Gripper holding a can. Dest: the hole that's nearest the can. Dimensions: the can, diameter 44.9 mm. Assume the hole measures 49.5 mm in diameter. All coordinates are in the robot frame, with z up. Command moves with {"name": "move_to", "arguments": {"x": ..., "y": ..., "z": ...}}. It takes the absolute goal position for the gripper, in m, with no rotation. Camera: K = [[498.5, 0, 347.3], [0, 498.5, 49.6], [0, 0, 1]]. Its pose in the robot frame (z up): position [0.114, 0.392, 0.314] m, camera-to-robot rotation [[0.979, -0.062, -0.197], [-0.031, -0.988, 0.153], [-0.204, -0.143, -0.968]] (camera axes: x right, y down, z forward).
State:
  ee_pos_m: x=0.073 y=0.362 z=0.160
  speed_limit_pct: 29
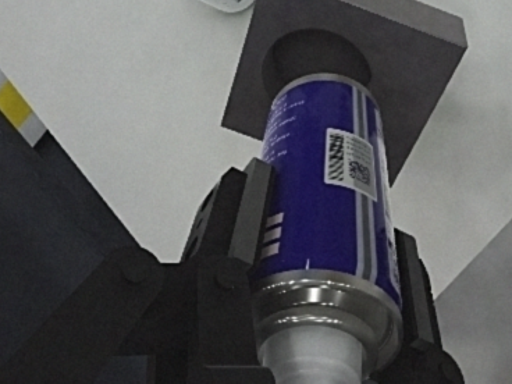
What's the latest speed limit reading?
29%
